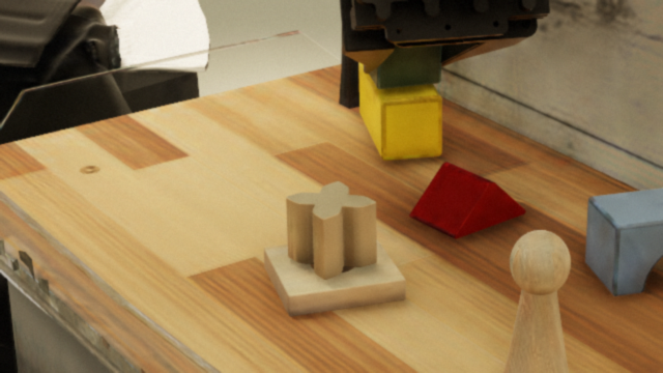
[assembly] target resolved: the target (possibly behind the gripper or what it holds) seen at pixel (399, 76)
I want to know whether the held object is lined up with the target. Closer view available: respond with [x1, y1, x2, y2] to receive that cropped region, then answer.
[340, 0, 490, 150]
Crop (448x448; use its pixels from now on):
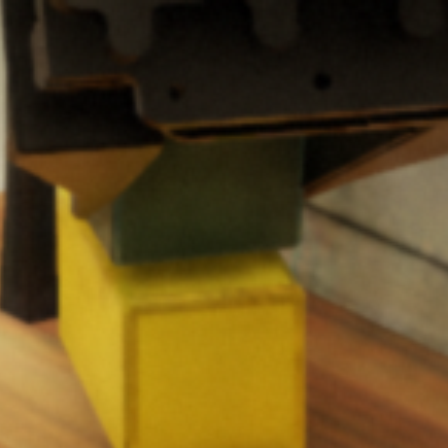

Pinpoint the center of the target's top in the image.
(176, 227)

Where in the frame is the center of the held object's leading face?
(182, 219)

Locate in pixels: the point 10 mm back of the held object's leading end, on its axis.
(183, 160)

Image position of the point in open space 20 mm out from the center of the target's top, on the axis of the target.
(176, 103)

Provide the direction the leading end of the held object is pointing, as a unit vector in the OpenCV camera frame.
[0.00, 0.87, 0.49]

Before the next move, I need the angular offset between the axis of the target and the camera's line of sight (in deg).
70

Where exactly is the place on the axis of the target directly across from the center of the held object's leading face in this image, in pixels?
(176, 215)

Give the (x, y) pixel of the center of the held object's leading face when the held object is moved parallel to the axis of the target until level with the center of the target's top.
(182, 231)

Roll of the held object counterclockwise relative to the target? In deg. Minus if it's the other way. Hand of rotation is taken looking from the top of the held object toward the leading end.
5

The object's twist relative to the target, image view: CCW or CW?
CCW

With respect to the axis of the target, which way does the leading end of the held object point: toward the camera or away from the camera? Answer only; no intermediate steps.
Away

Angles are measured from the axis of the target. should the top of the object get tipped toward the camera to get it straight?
no

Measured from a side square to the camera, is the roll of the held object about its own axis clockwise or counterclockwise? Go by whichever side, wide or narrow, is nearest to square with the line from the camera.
Counterclockwise
